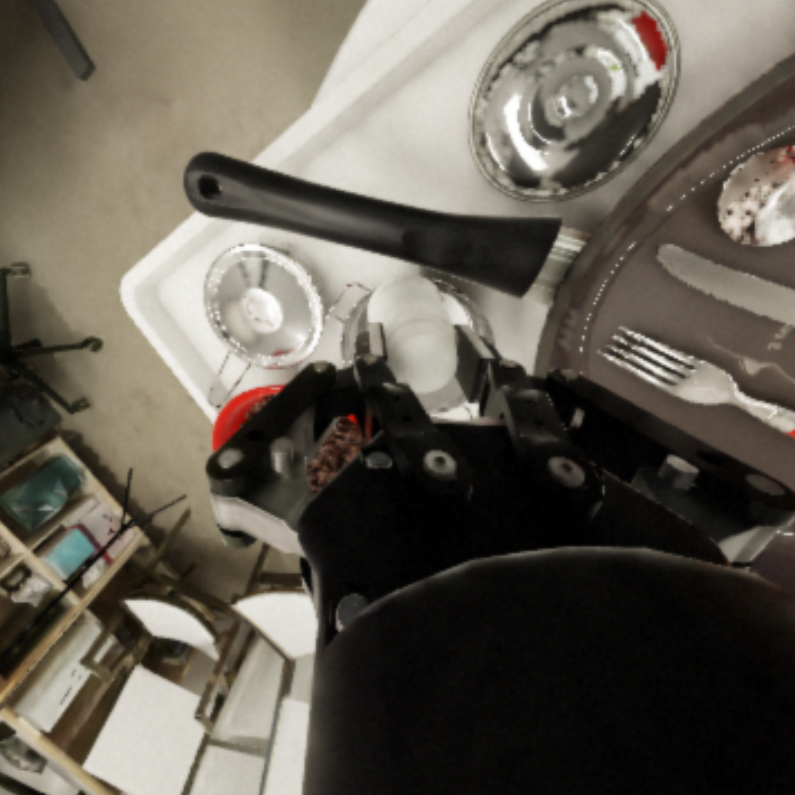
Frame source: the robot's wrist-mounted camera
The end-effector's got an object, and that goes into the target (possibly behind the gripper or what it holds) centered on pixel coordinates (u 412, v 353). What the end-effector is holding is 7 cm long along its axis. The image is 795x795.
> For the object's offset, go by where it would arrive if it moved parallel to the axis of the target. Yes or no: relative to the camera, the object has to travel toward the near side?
No
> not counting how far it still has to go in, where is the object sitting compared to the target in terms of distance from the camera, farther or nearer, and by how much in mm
nearer, 30.1 mm
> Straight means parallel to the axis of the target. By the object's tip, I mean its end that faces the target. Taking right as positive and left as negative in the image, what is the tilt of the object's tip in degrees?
-13°
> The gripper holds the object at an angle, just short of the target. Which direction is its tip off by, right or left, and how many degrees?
Left, 13 degrees
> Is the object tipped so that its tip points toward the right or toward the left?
Its tip points toward the left.
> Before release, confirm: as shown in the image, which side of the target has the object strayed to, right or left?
Left
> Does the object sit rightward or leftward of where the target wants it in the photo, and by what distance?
Leftward, 10.5 mm
